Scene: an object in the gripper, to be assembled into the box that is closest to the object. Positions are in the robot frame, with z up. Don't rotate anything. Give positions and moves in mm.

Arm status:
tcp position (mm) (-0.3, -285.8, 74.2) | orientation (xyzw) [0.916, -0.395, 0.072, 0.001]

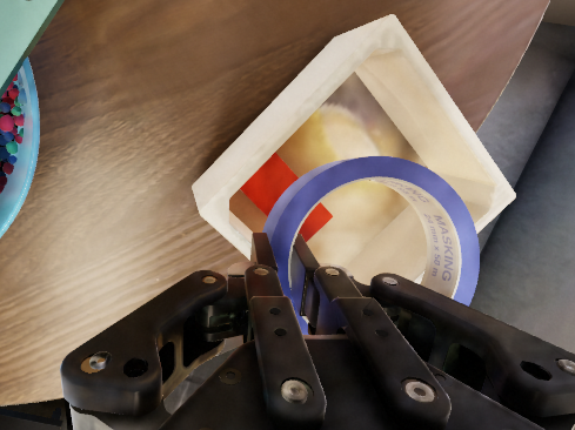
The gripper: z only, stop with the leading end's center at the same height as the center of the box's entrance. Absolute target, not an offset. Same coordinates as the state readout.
(-0.3, -285.8, 58.2)

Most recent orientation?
[0.916, -0.395, 0.072, 0.001]
